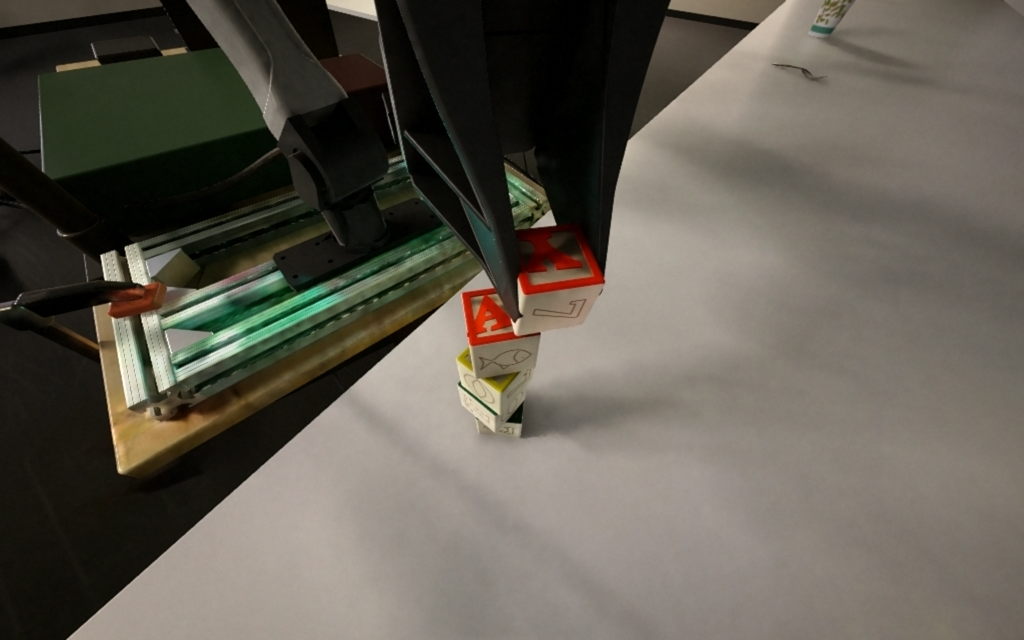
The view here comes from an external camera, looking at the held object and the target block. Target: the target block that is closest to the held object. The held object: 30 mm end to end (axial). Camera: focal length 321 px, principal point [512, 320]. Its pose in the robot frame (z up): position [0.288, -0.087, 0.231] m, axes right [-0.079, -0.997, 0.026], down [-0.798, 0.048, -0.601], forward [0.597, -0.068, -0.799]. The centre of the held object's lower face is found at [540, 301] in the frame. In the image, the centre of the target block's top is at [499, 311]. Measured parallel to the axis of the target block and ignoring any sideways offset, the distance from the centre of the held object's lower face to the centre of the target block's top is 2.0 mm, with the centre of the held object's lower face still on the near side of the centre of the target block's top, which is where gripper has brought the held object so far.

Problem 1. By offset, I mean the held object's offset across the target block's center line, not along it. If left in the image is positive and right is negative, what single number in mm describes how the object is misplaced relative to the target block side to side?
-17.6 mm
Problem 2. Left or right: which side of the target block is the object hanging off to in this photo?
right
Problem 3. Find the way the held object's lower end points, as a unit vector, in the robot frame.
[0.11, 0.04, -0.99]
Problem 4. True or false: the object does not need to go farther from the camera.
True
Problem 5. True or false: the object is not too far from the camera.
False
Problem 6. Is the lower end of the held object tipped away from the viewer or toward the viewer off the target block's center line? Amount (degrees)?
Away, 6 degrees
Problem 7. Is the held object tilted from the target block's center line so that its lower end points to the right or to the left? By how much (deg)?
Left, 4 degrees
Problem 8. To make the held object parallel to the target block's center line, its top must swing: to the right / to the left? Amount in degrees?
Left, 4 degrees
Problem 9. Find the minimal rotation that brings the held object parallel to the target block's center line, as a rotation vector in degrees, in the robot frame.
[-3, 7, 0]
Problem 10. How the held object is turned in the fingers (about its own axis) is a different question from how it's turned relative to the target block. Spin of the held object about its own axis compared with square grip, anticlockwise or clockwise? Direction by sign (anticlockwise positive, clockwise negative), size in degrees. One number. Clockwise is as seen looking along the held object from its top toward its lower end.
-7
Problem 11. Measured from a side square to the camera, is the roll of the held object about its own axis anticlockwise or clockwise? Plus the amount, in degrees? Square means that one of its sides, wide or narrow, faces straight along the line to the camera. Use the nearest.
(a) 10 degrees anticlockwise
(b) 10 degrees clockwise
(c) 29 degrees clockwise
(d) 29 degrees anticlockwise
d
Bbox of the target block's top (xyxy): [460, 282, 542, 346]
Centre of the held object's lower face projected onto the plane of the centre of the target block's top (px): [539, 304]
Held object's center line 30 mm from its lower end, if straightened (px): [548, 248]
